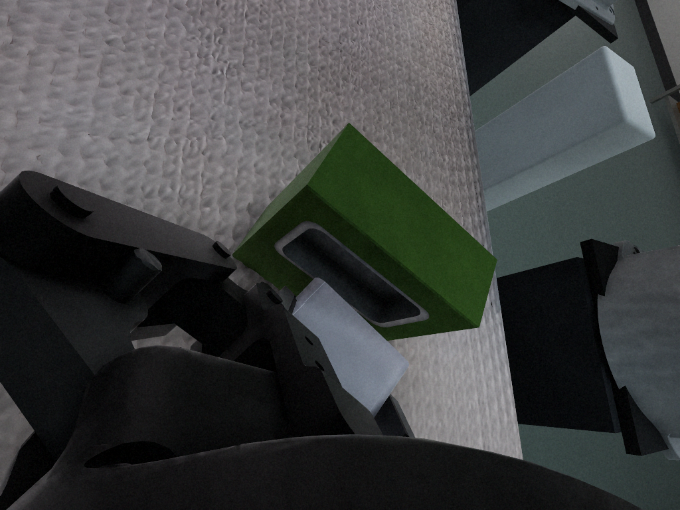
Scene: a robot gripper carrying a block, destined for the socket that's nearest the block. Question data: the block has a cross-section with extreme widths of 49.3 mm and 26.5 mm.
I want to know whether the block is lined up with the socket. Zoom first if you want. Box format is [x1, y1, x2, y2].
[210, 120, 470, 380]
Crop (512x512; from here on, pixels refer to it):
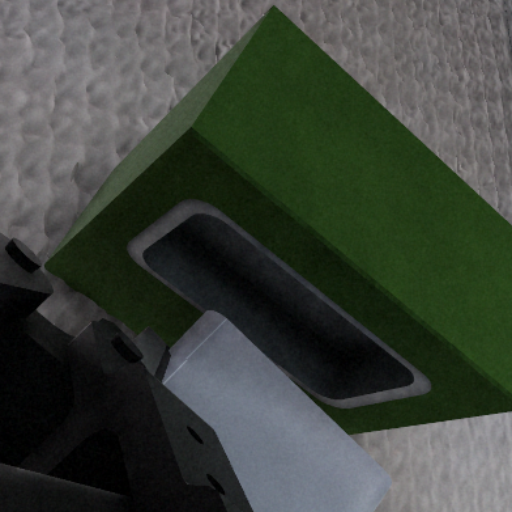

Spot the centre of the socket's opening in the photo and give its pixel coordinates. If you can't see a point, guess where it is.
[275, 317]

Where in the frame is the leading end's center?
[280, 408]

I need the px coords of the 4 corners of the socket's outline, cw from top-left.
[134, 256], [205, 206], [425, 382], [328, 402]

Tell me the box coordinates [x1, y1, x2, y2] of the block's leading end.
[178, 304, 400, 497]

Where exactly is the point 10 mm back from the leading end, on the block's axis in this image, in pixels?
[251, 444]

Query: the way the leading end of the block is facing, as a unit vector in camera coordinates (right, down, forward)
[0.61, -0.63, 0.49]

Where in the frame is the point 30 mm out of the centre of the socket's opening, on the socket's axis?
[206, 455]

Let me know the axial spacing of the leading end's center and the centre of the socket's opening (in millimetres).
9 mm

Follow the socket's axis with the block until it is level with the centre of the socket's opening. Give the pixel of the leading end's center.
[297, 371]

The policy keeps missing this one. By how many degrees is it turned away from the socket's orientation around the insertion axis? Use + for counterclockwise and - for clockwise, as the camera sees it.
11.7°

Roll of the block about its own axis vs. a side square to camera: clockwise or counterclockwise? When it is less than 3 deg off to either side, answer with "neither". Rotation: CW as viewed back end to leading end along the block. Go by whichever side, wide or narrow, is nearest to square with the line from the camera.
Clockwise

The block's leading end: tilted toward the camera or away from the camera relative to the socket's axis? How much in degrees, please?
Away, 0.9 deg

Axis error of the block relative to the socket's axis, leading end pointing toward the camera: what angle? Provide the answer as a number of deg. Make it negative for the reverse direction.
-0.9

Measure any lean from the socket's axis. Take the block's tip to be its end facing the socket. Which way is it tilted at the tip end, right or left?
right

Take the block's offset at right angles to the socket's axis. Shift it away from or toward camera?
Toward

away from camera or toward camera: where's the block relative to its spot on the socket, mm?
away from camera, 17 mm
